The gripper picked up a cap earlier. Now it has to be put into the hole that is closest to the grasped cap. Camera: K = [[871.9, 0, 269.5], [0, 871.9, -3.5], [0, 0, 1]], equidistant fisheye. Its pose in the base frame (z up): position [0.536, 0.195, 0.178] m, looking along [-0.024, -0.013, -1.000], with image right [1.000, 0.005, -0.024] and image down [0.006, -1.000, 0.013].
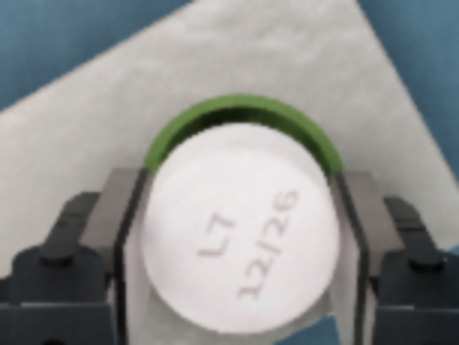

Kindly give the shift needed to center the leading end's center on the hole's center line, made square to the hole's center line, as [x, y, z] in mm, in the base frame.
[-0.1, 0.4, 0.0]
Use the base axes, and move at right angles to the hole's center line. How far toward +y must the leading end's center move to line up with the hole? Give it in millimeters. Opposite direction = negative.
+0.4
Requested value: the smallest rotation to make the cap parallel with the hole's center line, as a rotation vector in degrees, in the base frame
[-3, -4, 0]
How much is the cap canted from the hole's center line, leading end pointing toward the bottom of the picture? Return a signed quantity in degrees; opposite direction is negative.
-3
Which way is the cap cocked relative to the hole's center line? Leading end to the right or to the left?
left
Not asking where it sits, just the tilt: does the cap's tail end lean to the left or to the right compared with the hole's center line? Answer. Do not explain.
right
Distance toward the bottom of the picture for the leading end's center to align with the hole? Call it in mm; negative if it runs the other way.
-0.4
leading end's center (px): [240, 211]
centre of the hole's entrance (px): [242, 198]
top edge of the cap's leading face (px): [240, 123]
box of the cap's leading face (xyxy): [149, 123, 331, 294]
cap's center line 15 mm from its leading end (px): [241, 240]
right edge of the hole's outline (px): [336, 198]
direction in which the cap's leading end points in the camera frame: [-0.05, -0.06, 1.00]
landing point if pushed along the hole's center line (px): [243, 200]
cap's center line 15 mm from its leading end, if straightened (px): [235, 235]
